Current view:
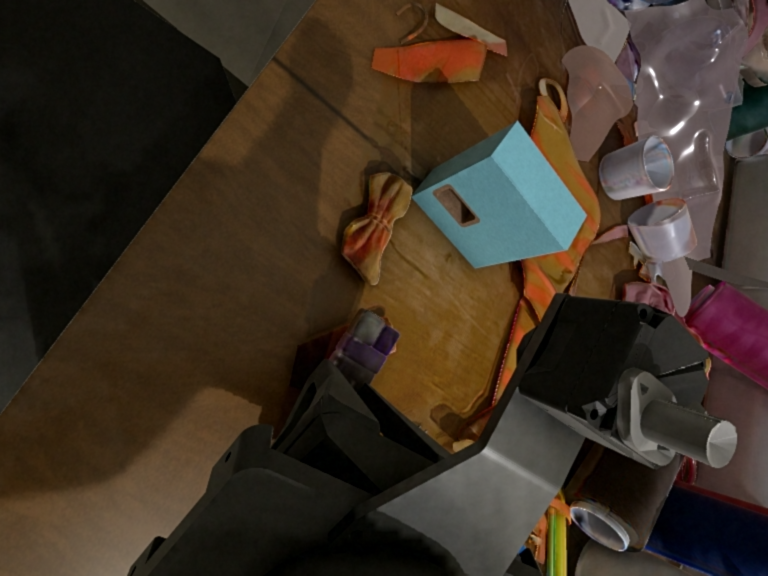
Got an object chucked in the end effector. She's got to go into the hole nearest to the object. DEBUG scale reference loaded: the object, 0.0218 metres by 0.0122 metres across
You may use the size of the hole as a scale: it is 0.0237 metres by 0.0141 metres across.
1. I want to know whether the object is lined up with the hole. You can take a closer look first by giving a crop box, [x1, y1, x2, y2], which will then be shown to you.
[300, 190, 620, 510]
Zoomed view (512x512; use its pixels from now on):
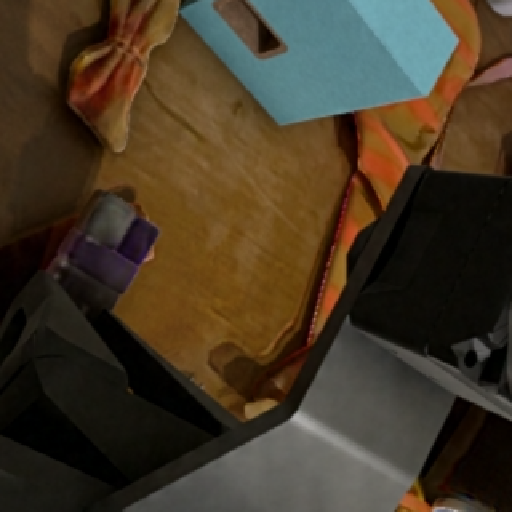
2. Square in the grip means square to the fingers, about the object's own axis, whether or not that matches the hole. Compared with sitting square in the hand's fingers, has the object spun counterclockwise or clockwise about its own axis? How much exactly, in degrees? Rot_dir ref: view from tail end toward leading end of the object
counterclockwise, 3 degrees
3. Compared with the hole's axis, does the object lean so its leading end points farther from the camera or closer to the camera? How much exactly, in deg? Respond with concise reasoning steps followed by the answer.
If it were straight, the object would be seen about 71° from end-on
It's seen about 87° from end-on
Its tail end leans 87 - 71 = 16° farther from the camera, so its leading end points closer to the camera
Answer: closer, 16 degrees
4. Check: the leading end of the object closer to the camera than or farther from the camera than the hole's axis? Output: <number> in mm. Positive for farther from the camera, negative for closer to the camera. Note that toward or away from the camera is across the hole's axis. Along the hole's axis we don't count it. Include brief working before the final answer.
Leading end at (130, 206), hole at (249, 26)
Gap along the axis ≈ 82.8 mm
Pushed straight in, it lands at (265, 23)
Its miss has a component of 11.8 px closer to the camera
Scale that way ≈ 1.79 px/mm
Offset = 11.8 / 1.79 = 6.6 mm
Answer: -6.6
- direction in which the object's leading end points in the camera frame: [0.52, -0.84, 0.12]
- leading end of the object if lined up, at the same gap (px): (116, 204)
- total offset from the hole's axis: 7.5 mm
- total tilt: 17 degrees
